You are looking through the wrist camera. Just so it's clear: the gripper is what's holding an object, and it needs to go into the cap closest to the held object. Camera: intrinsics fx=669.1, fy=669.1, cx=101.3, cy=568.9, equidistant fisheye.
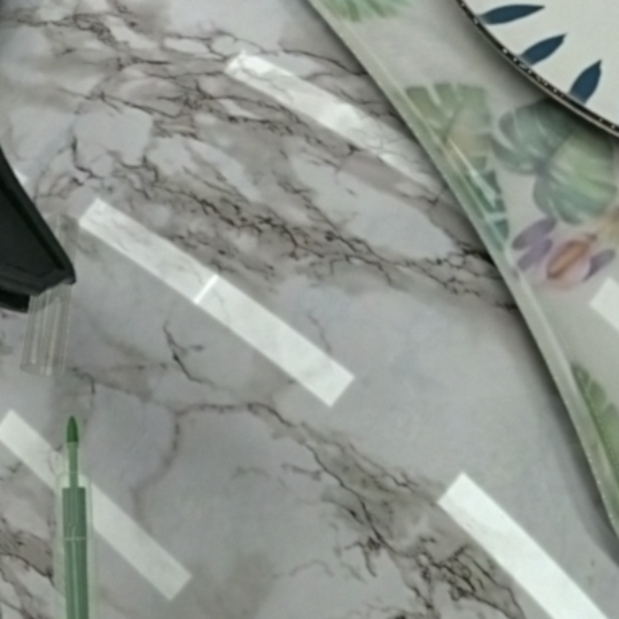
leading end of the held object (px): [72, 415]
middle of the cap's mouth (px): [41, 370]
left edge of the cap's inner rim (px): [23, 368]
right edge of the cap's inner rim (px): [59, 372]
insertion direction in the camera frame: [0.10, -0.99, 0.00]
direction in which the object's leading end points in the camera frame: [-0.03, -1.00, -0.06]
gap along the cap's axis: 12.4 mm
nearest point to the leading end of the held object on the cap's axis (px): [35, 420]
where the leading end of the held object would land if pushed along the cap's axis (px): [78, 361]

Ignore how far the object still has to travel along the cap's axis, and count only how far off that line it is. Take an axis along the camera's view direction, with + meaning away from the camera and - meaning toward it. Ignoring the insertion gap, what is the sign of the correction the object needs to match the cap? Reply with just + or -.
+

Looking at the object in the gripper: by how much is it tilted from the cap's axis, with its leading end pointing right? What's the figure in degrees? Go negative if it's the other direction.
-8

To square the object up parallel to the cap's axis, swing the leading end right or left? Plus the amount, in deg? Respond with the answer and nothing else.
right, 8°
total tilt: 8°
